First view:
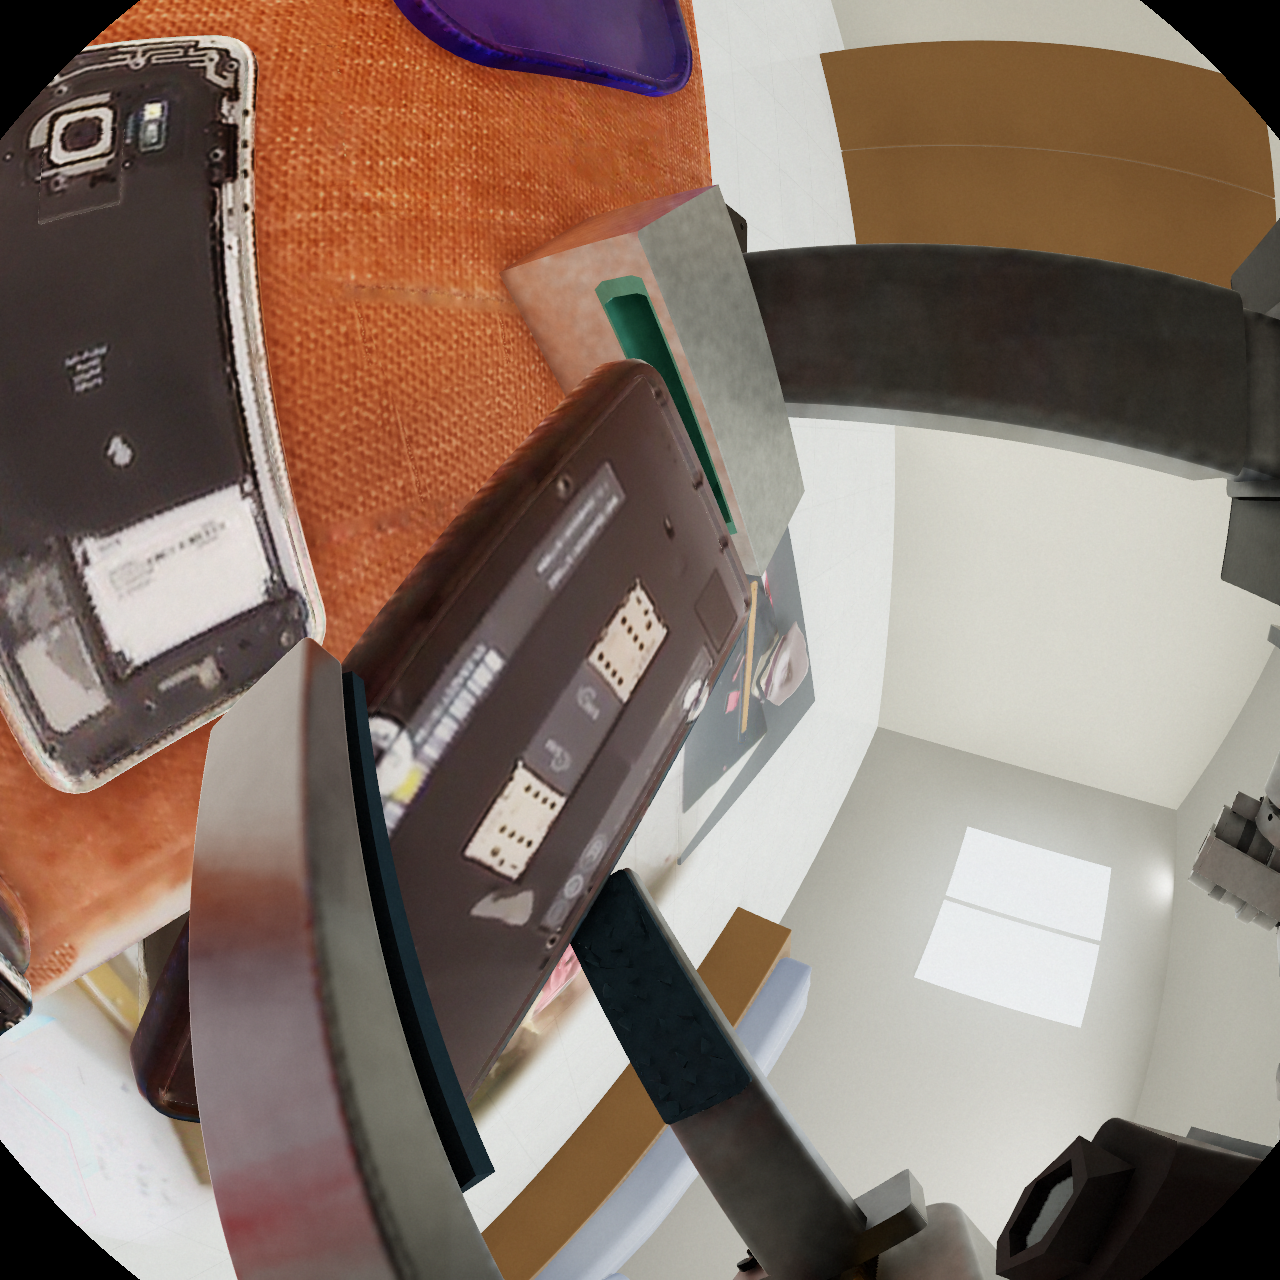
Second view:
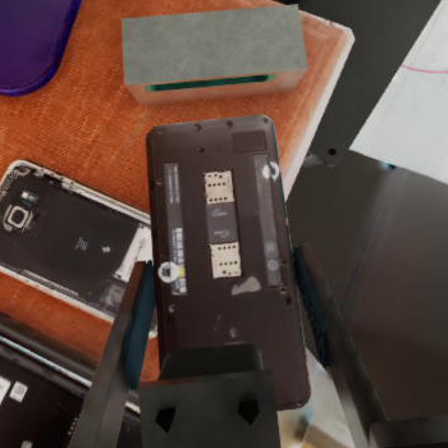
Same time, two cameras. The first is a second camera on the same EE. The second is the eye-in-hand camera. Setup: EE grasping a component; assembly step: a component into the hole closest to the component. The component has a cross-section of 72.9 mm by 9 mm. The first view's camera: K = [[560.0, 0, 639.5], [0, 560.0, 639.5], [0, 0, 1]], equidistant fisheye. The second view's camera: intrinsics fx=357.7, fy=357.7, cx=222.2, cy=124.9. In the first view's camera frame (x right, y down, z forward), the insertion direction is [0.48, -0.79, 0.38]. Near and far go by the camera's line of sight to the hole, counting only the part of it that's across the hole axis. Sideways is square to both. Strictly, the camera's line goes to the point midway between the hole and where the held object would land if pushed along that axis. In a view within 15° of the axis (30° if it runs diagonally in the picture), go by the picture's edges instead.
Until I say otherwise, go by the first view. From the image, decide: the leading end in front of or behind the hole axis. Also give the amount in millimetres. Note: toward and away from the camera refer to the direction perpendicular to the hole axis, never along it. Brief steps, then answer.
The first view: leading end at (698, 492), hole at (675, 421)
The second view: leading end at (208, 121), hole at (210, 83)
Let g be the gap along the axis, d the offset away from the first view's camera, and s the offset to the right in the first view
s ≈ 14.4 mm
In the first view it looks 9.0 mm out along the axis: 0.73 g + 0.68 d - 0.04 s = 9.0
In the second view it looks -2.8 mm across the axis (right is positive): 0.7 d + 0.72 s = -2.8
Solving: g = 30.6 mm, d = -18.8 mm
Answer: In front, 18.8 mm
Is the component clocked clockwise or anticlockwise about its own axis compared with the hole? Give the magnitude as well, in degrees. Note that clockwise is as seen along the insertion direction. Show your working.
Across its leading end, its midline runs from (681, 491) to (716, 493)
Matched to the hole, that would run from (680, 490) to (717, 494)
So it's rolled about 2° anticlockwise
Answer: Anticlockwise, 2°
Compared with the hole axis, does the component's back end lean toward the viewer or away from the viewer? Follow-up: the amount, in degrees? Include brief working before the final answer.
If it were straight, the component would be seen about 52° from end-on
It's seen about 52° from end-on
Its back end leans 52 - 52 = 0°
Answer: 0°
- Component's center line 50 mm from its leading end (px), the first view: (572, 687)
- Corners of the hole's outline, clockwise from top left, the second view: (149, 85), (269, 74), (266, 81), (153, 91)
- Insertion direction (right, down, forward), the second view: [-0.10, -0.97, 0.21]
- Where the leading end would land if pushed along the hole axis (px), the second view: (204, 70)
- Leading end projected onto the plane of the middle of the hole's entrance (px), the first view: (751, 412)
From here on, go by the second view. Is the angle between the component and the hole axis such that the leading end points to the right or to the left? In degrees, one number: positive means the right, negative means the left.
0
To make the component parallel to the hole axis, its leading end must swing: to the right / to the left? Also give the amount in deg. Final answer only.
0°
